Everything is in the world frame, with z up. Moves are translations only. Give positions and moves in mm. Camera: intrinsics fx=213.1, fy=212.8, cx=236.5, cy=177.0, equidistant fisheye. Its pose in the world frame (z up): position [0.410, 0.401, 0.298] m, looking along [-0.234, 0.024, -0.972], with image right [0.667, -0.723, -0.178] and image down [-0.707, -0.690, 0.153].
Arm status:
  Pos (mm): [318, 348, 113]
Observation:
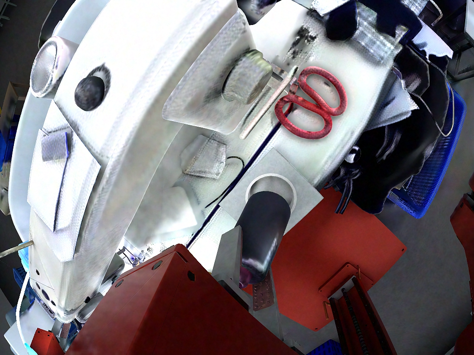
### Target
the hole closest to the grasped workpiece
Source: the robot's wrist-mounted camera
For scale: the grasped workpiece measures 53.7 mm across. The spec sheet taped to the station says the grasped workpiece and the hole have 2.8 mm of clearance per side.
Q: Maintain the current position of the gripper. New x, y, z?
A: [318, 348, 113]
